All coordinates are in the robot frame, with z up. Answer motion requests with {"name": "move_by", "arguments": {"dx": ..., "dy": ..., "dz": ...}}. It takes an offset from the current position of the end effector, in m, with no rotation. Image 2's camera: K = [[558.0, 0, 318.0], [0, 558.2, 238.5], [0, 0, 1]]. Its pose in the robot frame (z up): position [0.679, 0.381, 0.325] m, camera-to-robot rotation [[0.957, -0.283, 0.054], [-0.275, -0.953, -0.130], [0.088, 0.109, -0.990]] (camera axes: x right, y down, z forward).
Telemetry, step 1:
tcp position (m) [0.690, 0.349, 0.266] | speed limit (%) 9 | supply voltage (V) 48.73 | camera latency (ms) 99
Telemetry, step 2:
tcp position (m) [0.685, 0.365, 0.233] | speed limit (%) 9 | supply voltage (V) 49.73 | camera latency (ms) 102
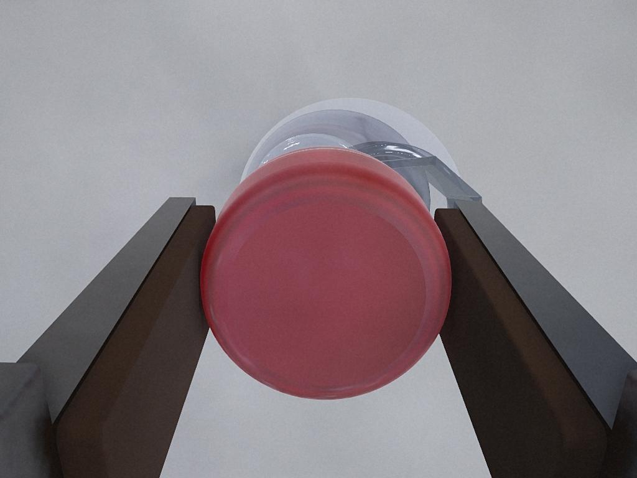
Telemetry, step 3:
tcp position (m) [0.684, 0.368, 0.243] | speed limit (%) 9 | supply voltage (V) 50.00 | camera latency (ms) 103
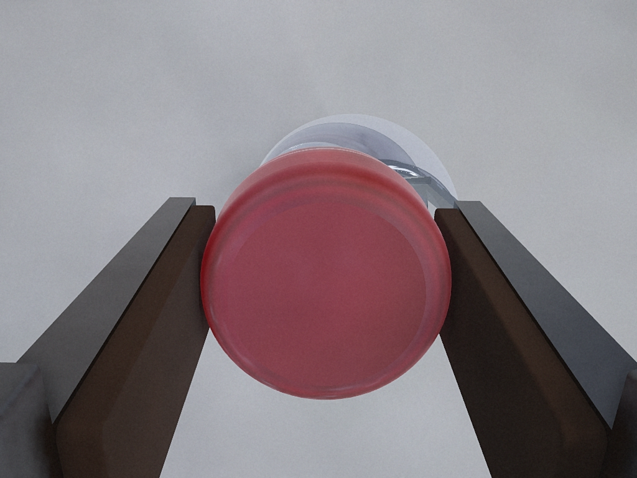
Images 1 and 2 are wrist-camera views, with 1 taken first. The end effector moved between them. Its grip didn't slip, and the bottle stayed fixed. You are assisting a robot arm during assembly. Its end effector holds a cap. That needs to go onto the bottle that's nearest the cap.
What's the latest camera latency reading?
103 ms

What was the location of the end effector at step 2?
[0.685, 0.365, 0.233]

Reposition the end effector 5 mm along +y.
{"name": "move_by", "arguments": {"dx": 0.000, "dy": 0.005, "dz": 0.000}}
